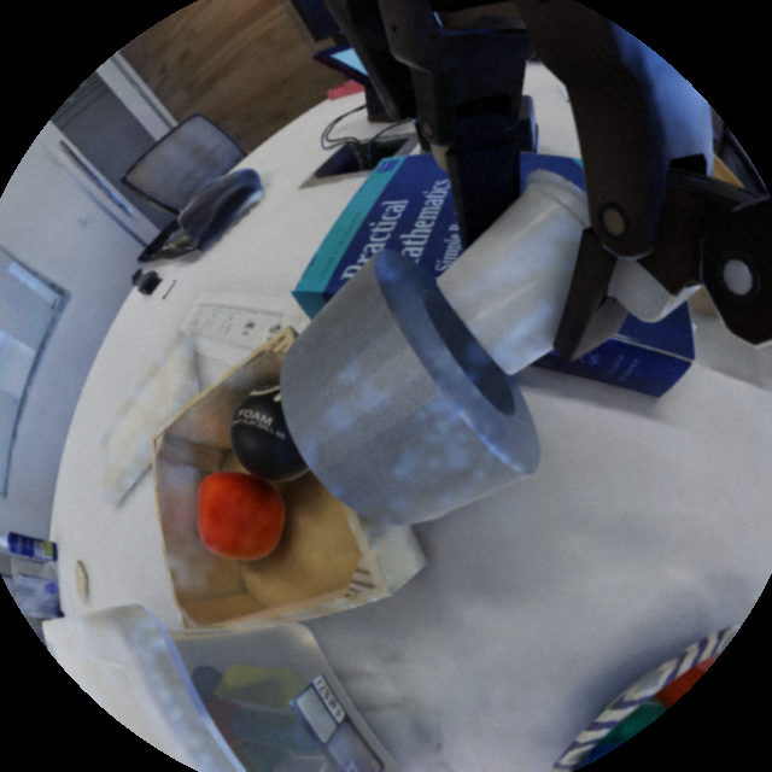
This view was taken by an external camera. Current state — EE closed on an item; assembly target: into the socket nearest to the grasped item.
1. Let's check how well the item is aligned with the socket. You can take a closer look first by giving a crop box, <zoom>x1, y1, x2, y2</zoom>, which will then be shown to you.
<zoom>380, 140, 710, 470</zoom>
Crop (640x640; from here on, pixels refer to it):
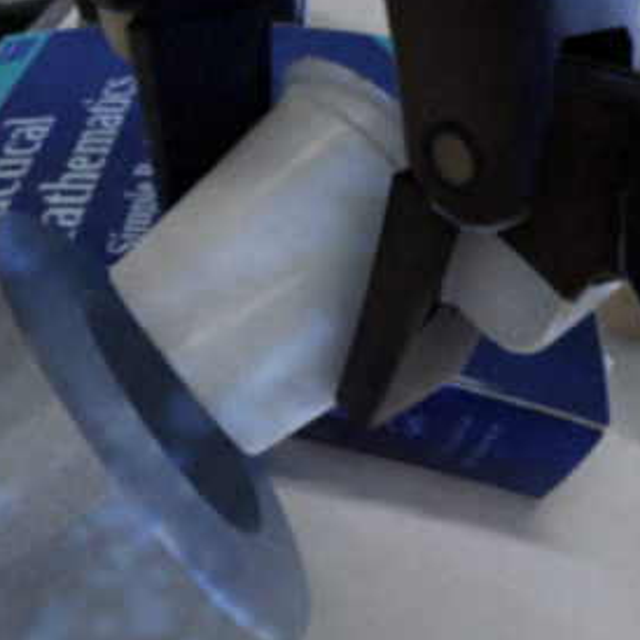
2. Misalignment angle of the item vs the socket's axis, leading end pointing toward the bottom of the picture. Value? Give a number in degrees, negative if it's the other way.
2
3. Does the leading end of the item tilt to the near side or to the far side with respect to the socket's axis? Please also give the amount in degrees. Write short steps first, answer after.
If it were straight, the item would be seen about 81° from end-on
It's seen about 84° from end-on
Its rear end leans 84 - 81 = 3° to the far side, so its leading end points to the near side
Final answer: near side, 3 deg
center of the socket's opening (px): (181, 405)
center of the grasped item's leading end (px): (183, 362)
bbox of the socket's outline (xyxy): [82, 288, 262, 535]
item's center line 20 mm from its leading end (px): (278, 285)
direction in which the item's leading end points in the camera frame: [-0.70, 0.57, 0.44]
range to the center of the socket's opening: 9.2 cm
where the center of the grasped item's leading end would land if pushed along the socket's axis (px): (164, 376)
